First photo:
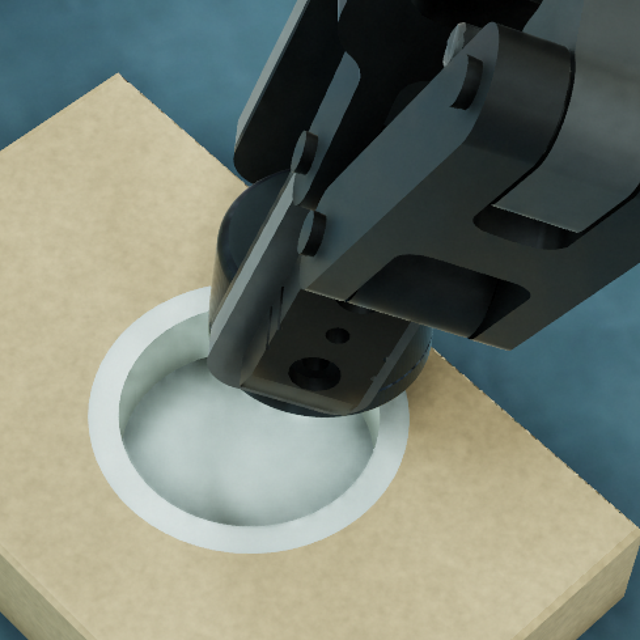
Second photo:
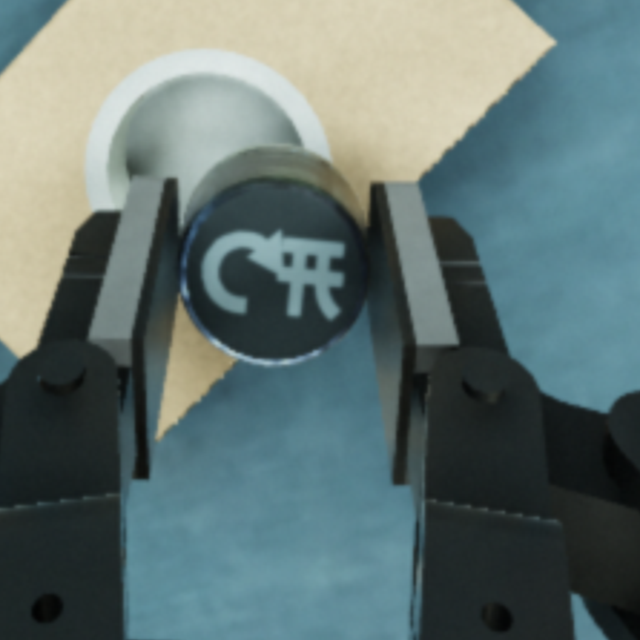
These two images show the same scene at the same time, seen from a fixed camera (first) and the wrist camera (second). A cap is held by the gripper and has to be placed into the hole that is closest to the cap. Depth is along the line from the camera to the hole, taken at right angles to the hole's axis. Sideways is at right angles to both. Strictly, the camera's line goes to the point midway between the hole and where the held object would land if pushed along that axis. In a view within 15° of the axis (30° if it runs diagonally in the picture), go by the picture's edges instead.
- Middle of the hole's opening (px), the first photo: (249, 413)
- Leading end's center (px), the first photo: (320, 332)
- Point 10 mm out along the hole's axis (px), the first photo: (251, 372)
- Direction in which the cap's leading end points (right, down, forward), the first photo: [-0.11, 0.65, 0.75]
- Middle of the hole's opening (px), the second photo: (206, 174)
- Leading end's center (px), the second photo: (274, 232)
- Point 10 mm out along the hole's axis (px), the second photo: (195, 190)
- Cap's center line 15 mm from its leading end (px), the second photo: (273, 265)
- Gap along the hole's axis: 2.9 mm
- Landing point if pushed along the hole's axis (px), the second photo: (276, 226)
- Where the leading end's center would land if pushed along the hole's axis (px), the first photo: (319, 343)
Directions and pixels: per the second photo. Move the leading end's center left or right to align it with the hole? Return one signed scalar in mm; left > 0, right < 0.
14.7
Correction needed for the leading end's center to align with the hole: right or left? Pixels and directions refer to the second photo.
Left
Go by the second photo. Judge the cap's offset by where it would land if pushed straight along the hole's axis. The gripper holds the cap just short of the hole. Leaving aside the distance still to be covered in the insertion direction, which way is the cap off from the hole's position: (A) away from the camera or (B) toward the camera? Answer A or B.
A
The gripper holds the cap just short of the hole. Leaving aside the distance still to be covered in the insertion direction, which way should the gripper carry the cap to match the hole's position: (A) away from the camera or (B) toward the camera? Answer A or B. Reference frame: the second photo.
B
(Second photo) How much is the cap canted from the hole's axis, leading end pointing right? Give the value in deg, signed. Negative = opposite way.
-5.6
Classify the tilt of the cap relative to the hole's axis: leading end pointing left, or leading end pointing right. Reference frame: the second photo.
Left
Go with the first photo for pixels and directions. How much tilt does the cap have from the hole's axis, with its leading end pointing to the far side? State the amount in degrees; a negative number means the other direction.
-6.2
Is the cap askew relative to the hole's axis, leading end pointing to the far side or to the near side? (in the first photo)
Near side
